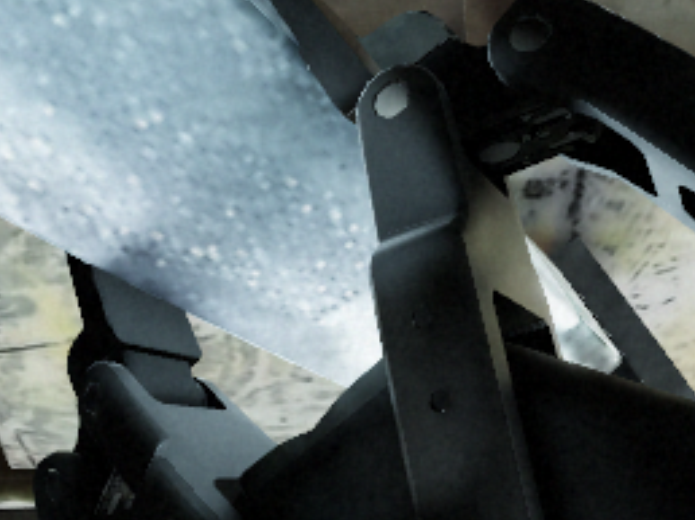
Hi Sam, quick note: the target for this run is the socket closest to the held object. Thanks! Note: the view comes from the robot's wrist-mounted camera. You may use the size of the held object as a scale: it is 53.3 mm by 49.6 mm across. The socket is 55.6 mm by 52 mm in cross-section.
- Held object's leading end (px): [527, 355]
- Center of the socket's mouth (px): [551, 377]
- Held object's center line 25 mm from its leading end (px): [494, 331]
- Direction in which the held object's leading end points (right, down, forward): [0.50, 0.39, 0.77]
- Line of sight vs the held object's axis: 31.6 degrees
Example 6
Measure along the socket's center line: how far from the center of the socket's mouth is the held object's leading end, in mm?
Hard to tell from this far: about 6 to 33 mm. A closer look would help.
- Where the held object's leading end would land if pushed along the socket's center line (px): [549, 376]
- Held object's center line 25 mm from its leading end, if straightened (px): [501, 331]
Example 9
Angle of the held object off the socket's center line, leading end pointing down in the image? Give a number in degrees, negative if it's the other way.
1.1
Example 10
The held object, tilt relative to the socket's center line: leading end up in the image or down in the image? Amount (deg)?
1.1 degrees down
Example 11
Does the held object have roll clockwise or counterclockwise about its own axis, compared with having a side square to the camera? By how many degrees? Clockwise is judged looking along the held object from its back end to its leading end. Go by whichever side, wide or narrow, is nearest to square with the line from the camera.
18.9 degrees clockwise
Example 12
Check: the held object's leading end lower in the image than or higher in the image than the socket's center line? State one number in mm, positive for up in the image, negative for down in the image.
1
